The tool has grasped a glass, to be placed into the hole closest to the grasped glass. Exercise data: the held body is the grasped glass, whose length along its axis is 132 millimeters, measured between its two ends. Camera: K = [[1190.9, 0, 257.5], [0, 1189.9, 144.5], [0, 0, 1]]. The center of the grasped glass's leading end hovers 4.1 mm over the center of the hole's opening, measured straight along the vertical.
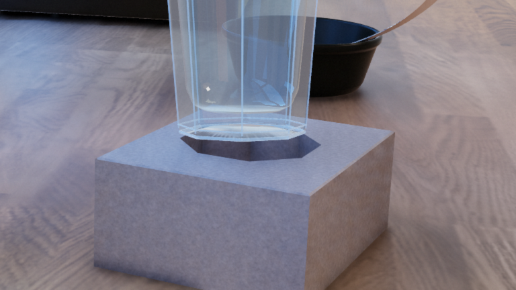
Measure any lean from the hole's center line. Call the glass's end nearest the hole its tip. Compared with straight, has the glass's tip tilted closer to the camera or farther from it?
Closer to the camera.
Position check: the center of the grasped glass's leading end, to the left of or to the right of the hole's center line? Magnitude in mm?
4.2 mm left
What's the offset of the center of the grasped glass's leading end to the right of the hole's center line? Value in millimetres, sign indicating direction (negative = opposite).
-4.2
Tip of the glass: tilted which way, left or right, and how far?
2° to the right
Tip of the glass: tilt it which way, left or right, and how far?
2° to the left
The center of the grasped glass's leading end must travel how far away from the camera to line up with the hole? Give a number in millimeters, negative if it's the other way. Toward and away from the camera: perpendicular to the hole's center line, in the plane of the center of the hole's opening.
+2.0
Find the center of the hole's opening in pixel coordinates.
(250, 141)
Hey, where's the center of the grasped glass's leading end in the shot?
(242, 134)
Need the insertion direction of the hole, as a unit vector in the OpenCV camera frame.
[-0.05, 0.96, 0.27]
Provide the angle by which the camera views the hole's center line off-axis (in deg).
75
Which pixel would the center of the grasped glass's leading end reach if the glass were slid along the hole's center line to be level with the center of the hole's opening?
(241, 142)
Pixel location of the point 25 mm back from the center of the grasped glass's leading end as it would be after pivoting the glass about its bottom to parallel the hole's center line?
(244, 83)
